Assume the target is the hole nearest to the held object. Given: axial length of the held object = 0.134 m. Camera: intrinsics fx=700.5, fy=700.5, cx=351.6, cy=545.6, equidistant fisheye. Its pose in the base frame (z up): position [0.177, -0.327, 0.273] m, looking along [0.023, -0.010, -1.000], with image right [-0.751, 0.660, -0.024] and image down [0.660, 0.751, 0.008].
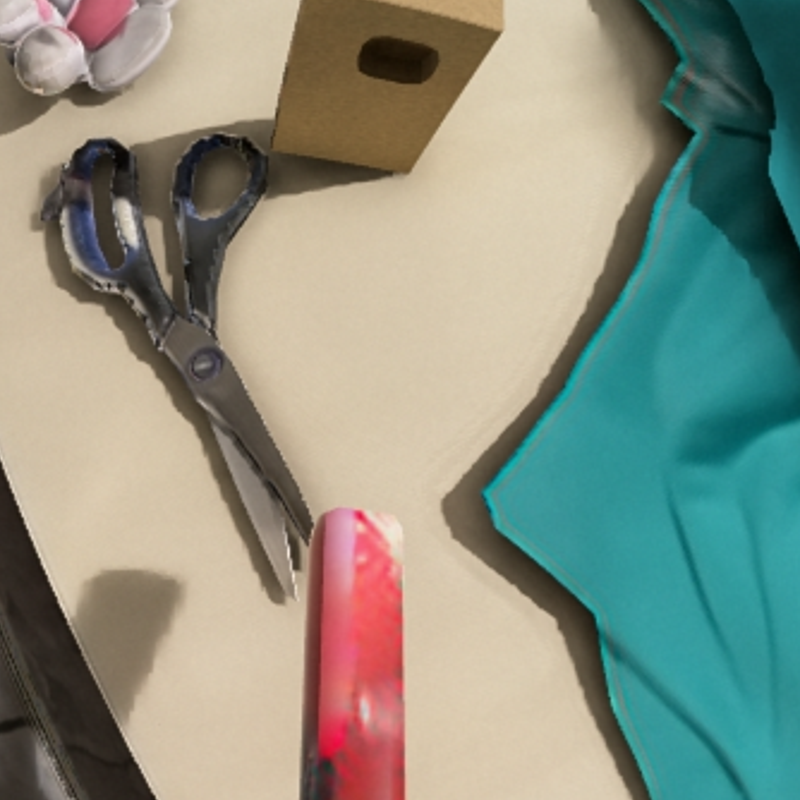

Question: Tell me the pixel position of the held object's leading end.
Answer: (356, 519)
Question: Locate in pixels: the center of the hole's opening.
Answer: (397, 61)
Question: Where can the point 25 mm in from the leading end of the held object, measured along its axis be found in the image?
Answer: (354, 615)
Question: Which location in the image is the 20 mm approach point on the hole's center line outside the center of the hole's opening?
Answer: (393, 113)
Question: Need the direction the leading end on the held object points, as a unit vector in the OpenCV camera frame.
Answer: [0.01, -0.90, 0.43]
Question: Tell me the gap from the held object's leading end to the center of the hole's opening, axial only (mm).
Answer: 133.5 mm
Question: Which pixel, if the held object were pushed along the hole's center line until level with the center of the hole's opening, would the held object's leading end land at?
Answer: (395, 67)
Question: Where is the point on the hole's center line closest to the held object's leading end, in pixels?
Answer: (357, 519)
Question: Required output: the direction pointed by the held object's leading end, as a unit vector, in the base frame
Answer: [-0.60, -0.67, -0.43]
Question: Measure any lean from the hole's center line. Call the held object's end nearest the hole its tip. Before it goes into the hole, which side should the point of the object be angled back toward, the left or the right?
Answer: It should be angled back toward the right.
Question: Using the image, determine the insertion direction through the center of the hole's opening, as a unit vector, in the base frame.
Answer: [-0.72, -0.69, 0.00]
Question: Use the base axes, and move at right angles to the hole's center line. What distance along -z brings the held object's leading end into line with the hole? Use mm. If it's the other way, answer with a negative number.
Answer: -3.2
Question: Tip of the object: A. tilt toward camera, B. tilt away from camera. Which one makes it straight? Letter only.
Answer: A
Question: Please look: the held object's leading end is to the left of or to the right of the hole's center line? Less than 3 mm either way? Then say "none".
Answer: none
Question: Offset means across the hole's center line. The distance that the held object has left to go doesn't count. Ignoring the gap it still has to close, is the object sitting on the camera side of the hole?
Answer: No
